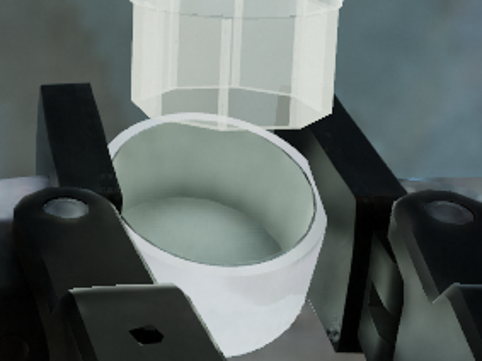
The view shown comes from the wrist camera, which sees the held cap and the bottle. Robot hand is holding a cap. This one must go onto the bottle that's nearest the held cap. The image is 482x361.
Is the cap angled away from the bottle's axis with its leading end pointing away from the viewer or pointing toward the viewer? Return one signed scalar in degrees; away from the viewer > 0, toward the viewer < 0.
-26

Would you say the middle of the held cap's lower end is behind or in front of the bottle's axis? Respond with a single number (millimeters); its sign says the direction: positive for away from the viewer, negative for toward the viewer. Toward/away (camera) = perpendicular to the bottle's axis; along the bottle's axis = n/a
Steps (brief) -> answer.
Leading end at [210, 187], bottle at [229, 106]
Gap along the axis ≈ 11.3 mm
Pushed straight on, it lands at [214, 104]
Its miss has a component of 1.1 px away from the viewer
Scale that way ≈ 1.82 px/mm
Offset = 1.1 / 1.82 = 0.6 mm
So: 0.6
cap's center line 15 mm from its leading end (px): [195, 265]
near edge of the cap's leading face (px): [198, 273]
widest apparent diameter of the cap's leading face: 237 px
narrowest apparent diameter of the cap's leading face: 159 px
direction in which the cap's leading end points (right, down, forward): [0.01, -0.79, -0.62]
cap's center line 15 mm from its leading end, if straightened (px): [205, 295]
